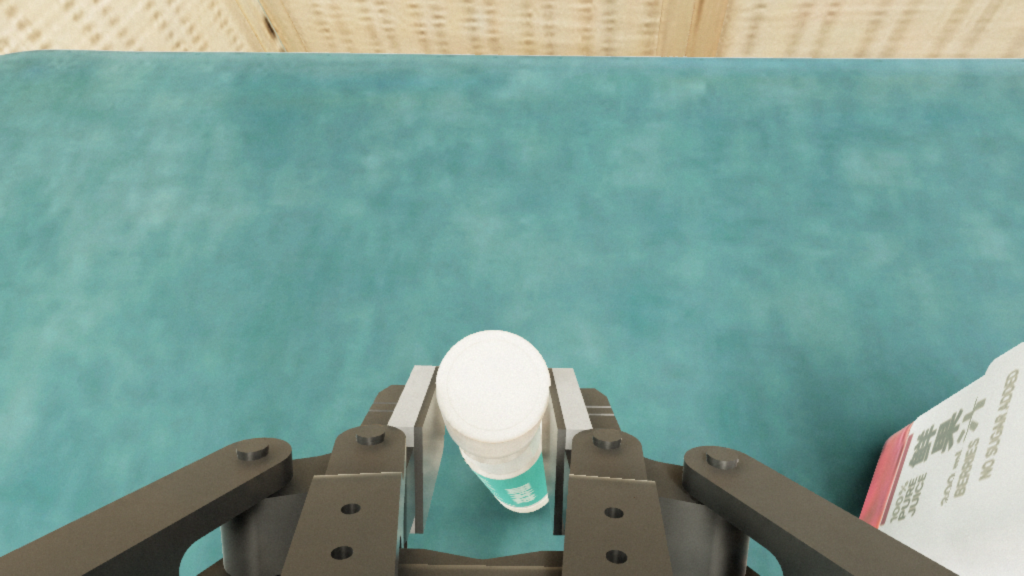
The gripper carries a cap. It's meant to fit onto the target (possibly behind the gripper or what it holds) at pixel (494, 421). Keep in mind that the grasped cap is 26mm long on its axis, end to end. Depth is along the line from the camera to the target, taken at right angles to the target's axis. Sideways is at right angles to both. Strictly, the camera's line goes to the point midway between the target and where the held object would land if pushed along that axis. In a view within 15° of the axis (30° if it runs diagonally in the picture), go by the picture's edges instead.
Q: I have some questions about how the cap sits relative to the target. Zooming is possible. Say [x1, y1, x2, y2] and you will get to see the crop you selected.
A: [390, 310, 580, 500]
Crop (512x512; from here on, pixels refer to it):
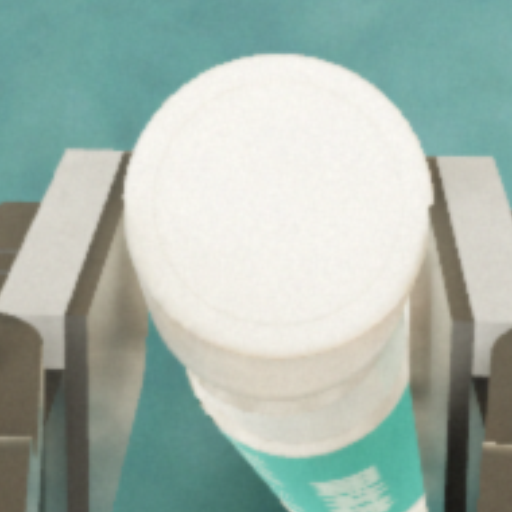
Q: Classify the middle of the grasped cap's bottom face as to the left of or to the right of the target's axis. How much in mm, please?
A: 1.1 mm right
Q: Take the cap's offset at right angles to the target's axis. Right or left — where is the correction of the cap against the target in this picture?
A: Left
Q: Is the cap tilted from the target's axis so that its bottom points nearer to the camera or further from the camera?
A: Further
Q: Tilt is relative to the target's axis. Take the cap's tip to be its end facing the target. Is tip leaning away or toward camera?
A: away
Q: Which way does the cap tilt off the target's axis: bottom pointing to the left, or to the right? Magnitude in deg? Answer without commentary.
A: 5° left
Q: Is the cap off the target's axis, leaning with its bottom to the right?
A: No
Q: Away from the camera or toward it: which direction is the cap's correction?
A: Toward the camera.
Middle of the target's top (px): (281, 300)
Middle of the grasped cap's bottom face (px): (276, 265)
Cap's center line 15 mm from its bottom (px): (277, 229)
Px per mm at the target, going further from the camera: 10.1
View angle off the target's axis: 17°
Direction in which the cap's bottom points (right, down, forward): [-0.03, 0.38, 0.93]
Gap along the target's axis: 5.0 mm
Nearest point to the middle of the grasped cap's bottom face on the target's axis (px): (274, 286)
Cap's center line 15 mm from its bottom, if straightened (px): (252, 216)
